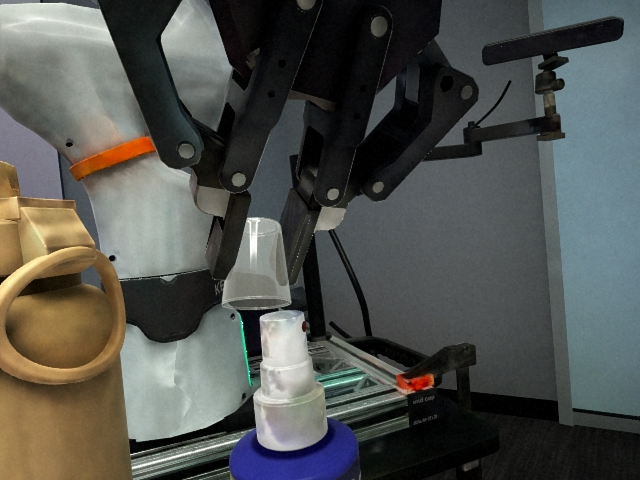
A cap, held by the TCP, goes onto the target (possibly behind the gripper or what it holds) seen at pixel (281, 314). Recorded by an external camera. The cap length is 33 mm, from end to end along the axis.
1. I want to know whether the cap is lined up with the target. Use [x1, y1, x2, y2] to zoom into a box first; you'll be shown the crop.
[190, 190, 340, 340]
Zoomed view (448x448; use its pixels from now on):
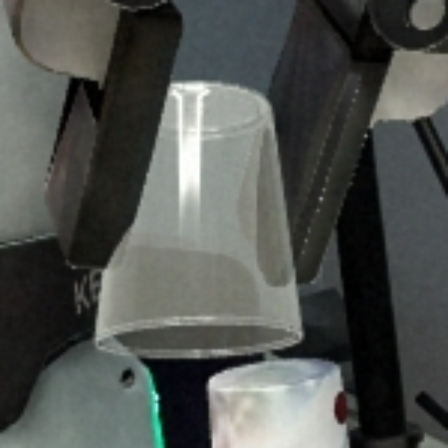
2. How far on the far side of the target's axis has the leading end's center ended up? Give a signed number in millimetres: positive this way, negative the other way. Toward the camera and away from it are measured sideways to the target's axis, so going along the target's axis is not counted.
+2.6
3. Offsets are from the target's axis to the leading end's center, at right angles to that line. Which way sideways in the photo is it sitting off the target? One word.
left
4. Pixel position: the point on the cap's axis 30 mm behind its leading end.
(197, 127)
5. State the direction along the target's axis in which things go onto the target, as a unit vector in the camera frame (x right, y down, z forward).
[0.09, 1.00, 0.03]
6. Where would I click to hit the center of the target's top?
(274, 372)
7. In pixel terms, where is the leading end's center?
(200, 342)
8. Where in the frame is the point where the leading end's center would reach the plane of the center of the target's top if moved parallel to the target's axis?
(203, 376)
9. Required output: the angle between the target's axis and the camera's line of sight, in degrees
78.7°
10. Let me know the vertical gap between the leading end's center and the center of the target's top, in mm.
4.6 mm
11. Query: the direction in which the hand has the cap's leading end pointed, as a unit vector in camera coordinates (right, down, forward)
[0.06, 0.95, -0.31]
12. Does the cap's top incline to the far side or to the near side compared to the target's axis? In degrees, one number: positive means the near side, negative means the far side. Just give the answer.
-19.0
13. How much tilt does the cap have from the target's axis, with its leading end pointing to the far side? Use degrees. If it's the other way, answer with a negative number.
-19.0
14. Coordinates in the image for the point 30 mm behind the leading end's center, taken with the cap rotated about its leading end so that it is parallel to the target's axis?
(179, 115)
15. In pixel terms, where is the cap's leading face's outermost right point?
(304, 338)
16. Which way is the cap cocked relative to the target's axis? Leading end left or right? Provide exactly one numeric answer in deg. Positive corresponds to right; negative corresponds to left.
-4.1
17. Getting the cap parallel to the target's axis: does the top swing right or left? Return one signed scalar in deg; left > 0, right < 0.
+4.1
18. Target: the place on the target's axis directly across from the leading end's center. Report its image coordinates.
(271, 337)
